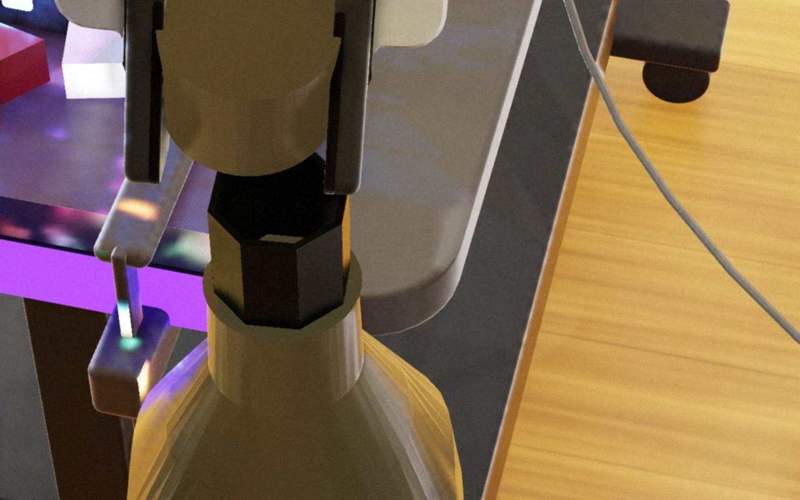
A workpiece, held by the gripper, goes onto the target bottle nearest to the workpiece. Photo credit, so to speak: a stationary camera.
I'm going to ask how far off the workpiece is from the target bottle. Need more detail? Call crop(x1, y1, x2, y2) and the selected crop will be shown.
crop(90, 0, 450, 360)
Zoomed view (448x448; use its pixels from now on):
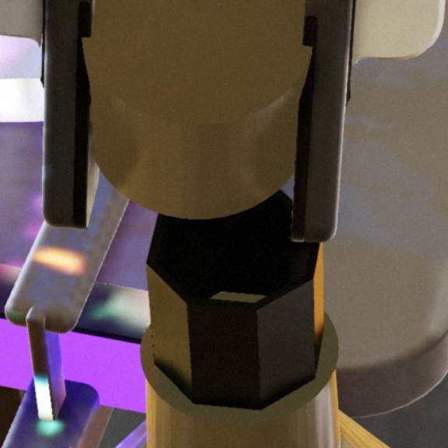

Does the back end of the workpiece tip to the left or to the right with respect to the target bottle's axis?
right

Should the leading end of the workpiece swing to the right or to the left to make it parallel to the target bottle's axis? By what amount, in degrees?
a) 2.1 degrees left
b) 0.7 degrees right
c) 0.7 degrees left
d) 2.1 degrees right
d

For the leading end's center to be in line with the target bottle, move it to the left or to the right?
right

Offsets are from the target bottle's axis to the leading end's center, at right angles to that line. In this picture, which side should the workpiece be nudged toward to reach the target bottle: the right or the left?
It should be nudged toward the right.

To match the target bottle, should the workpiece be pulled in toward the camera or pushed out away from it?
Pulled in

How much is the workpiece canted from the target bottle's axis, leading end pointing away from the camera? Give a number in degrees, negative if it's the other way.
13.9

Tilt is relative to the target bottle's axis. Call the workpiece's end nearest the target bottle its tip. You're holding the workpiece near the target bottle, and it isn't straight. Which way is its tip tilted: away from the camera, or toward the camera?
away

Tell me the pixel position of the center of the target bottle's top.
(235, 246)

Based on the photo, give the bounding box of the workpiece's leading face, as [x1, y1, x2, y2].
[87, 35, 306, 220]

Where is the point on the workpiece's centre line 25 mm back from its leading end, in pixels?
(198, 27)

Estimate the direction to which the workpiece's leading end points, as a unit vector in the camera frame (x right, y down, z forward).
[-0.06, 0.48, 0.87]

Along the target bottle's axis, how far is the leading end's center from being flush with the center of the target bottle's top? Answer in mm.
16 mm

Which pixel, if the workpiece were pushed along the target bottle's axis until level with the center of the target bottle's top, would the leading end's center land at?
(202, 202)
